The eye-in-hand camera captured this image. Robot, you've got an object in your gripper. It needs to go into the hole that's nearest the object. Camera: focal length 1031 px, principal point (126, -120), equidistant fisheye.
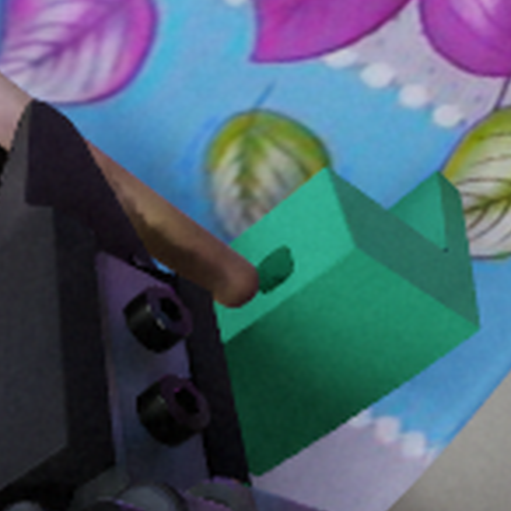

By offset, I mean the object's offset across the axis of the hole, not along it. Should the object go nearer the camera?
No

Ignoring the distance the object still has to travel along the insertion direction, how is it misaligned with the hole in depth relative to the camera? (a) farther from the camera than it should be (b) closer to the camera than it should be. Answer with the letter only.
b

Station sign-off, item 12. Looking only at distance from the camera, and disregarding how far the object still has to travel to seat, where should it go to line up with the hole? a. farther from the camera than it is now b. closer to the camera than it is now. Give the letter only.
a

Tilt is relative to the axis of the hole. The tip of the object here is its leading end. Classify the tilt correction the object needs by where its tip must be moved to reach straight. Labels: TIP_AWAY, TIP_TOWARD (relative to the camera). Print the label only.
TIP_AWAY

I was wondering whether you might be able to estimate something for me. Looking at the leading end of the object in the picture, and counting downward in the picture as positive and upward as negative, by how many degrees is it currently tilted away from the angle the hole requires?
+4°

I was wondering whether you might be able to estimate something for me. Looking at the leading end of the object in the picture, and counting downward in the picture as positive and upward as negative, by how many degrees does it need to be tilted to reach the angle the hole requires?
-4°

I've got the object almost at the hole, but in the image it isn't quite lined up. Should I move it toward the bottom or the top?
top

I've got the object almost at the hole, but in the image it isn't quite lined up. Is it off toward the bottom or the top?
bottom
